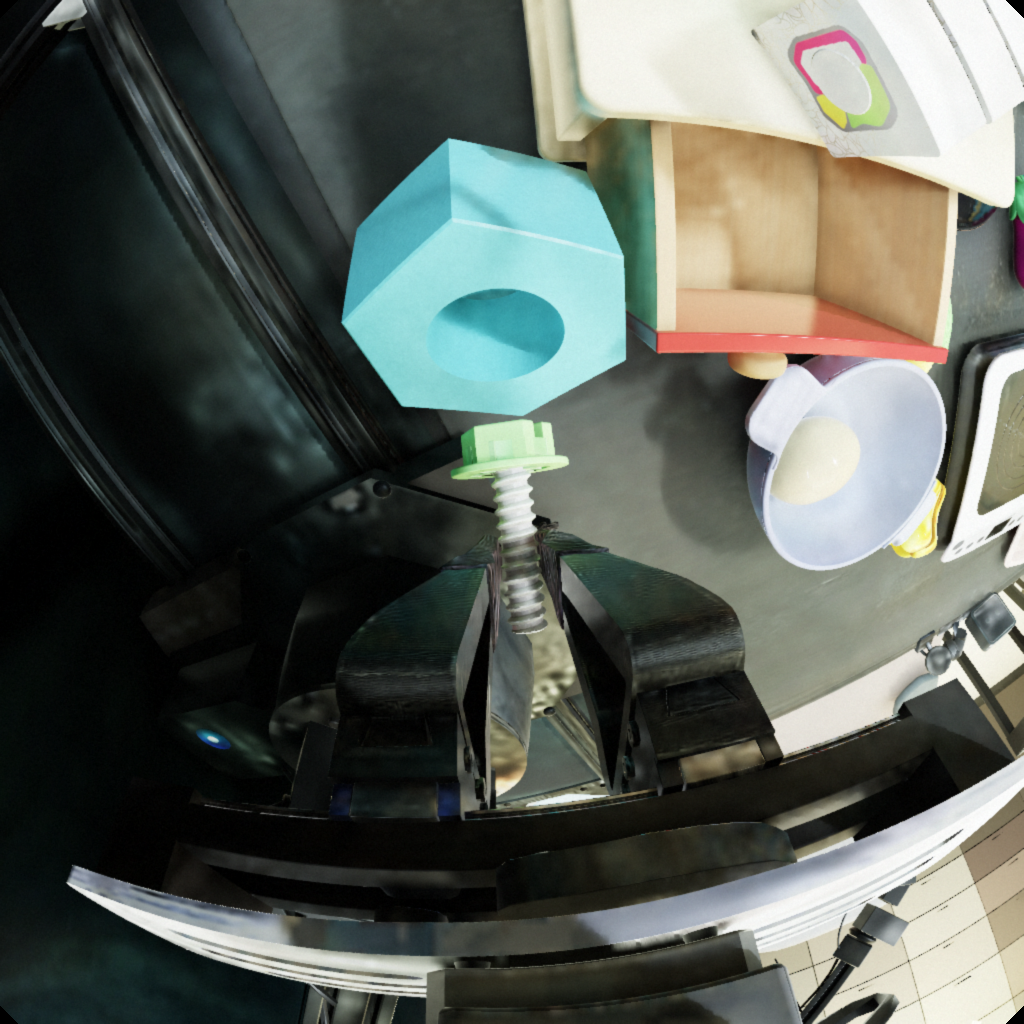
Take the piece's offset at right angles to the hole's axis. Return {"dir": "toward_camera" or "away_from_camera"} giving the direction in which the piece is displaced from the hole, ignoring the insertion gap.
{"dir": "away_from_camera"}
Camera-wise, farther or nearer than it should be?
Farther
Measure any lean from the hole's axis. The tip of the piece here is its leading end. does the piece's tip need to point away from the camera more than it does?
yes
